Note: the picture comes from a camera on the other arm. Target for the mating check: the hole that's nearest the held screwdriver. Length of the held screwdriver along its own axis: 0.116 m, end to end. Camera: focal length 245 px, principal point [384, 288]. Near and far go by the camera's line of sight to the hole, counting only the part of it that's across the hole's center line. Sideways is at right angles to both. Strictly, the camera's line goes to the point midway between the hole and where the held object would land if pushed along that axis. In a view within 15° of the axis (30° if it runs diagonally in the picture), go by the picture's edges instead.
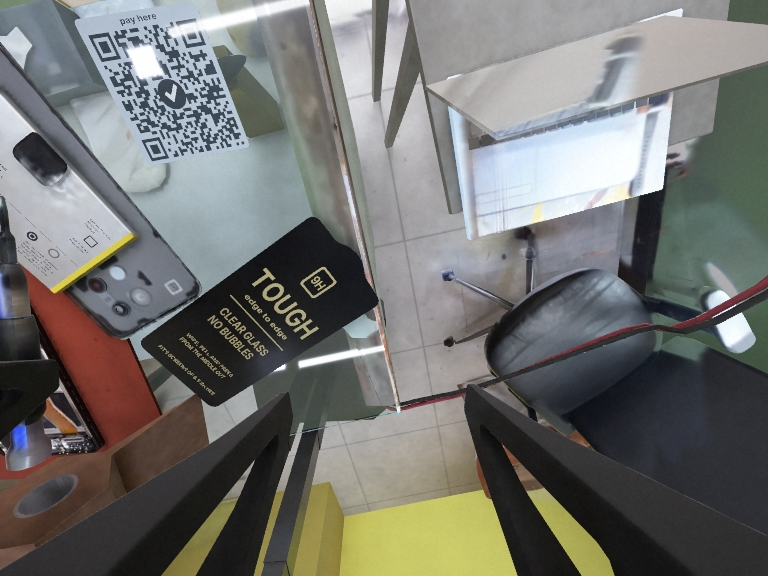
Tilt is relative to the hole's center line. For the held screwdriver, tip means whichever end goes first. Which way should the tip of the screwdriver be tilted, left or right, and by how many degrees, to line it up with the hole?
Right, 10 degrees

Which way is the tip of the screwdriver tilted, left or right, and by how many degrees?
Left, 10 degrees

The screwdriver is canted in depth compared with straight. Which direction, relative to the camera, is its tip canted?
Toward the camera

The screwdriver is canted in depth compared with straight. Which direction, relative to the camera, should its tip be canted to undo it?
Away from the camera

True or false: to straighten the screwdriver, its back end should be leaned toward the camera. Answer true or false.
true

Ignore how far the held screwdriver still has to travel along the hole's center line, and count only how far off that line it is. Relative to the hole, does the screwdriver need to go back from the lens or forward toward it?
Forward toward the lens, 2.3 mm.

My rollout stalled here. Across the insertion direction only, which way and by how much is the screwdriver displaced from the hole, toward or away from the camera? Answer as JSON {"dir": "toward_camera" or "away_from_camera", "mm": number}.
{"dir": "away_from_camera", "mm": 2.3}
